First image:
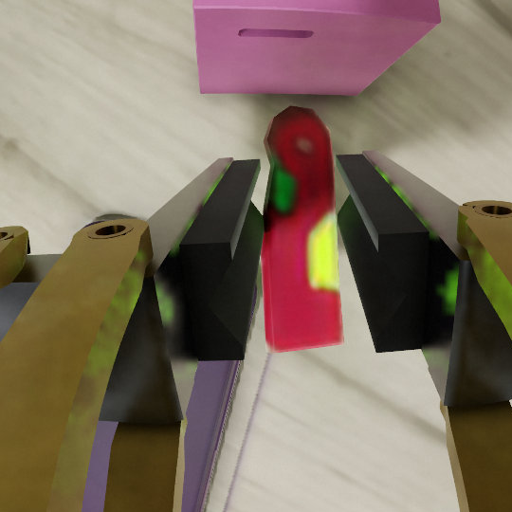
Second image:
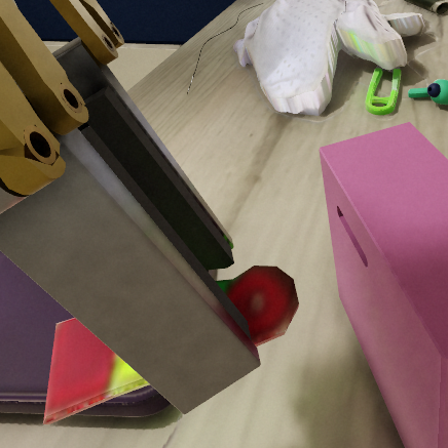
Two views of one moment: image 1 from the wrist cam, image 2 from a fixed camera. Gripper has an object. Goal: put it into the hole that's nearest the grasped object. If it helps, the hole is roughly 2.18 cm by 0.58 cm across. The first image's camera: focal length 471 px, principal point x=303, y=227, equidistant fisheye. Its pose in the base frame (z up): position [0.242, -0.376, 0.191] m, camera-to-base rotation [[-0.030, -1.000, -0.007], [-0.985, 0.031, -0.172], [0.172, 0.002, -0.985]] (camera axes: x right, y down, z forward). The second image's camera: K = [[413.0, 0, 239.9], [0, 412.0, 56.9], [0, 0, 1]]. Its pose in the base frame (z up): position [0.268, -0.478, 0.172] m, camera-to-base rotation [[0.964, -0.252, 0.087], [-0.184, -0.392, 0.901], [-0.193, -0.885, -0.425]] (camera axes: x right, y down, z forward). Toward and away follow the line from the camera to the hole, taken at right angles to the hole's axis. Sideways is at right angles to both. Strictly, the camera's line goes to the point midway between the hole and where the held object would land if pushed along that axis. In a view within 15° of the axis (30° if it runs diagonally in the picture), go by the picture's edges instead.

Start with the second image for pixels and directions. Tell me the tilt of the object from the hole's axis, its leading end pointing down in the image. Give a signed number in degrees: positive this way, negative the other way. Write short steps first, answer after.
Leading end at x=296, y=290
50 mm back along its center line: x=127, y=346
If it were straight, that would be at x=127, y=343
The difference has a component of 3.4 px down in the image
At about 4.19 px/mm, that's 3.4 / 4.19 = 0.8 mm
Its tail end leans asin(0.8 / 50) = 1° that way, so its leading end points up in the image
Answer: -1
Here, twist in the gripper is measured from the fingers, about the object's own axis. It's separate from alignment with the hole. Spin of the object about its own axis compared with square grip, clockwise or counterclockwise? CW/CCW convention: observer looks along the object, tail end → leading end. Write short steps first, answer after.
Across its leading end, its midline runs from x=291, y=274 to x=302, y=307
Square in the fingers, that would run from x=292, y=277 to x=301, y=303
So it's rolled about 21° clockwise
Answer: clockwise
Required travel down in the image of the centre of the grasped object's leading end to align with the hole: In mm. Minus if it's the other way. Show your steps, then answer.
Leading end at x=296, y=290, hole at x=351, y=234
Gap along the axis ≈ 20.5 mm
Pushed straight in, it lands at x=362, y=269
Its miss has a component of 36.2 px down in the image
Scale that way ≈ 3.78 px/mm
Offset = 36.2 / 3.78 = 9.6 mm
Answer: -9.6
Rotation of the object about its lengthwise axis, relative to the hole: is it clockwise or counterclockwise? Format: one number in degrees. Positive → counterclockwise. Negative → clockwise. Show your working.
Across its leading end, its midline runs from x=291, y=274 to x=302, y=307
Matched to the hole, that would run from x=291, y=275 to x=302, y=305
So it's rolled about 11° clockwise
Answer: -11
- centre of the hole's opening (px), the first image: x=275, y=33
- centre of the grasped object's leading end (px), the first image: x=297, y=107
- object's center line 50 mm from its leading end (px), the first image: x=304, y=277
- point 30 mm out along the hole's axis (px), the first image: x=278, y=133
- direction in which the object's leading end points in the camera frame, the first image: [-0.04, -1.00, -0.02]
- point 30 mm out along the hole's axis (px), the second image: x=256, y=264
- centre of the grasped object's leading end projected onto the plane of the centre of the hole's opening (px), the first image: x=295, y=42
